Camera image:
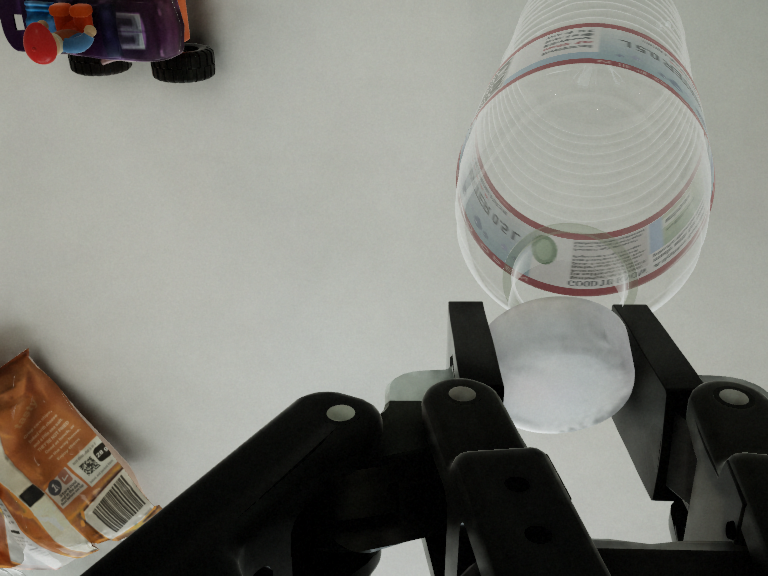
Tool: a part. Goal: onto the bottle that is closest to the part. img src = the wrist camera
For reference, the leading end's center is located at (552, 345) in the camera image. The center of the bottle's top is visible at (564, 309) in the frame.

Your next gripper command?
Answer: Swing the part's back end 14 degrees left and 14 degrees closer to the camera, pivoting on its leading end. Move the part 1 mm right and 3 mm closer to the camera. Then slide it straight on.

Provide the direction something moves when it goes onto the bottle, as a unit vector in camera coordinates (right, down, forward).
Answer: [0.27, -0.51, 0.82]

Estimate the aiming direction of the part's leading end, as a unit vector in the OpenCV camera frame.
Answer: [0.03, -0.71, 0.70]

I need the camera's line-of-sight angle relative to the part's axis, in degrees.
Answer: 50

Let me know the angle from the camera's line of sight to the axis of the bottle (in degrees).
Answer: 32

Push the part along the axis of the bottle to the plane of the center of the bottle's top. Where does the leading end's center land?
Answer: (556, 322)

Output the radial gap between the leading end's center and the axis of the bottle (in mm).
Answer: 4
